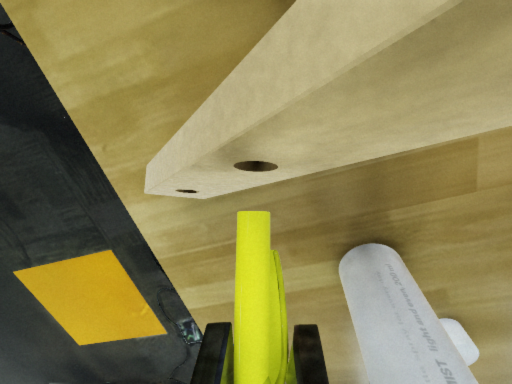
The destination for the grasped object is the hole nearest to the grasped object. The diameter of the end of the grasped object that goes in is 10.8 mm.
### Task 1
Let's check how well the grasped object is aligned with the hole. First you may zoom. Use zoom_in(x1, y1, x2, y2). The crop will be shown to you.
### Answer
zoom_in(150, 150, 380, 380)
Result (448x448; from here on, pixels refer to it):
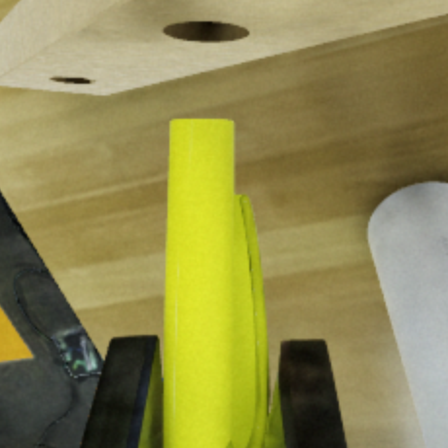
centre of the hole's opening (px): (206, 32)
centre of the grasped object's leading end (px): (202, 120)
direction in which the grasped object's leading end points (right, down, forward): [0.00, -0.99, 0.13]
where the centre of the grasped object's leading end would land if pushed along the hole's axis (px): (204, 39)

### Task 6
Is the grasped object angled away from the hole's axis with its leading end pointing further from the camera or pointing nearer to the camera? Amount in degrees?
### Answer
nearer, 1°

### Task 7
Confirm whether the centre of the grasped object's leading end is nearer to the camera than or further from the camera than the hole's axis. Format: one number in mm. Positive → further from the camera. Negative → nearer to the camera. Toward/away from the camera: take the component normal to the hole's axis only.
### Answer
5

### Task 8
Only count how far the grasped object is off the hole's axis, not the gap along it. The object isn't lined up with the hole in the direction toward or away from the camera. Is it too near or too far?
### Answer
Too far

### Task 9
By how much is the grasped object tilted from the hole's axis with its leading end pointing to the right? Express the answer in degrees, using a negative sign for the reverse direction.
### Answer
-1
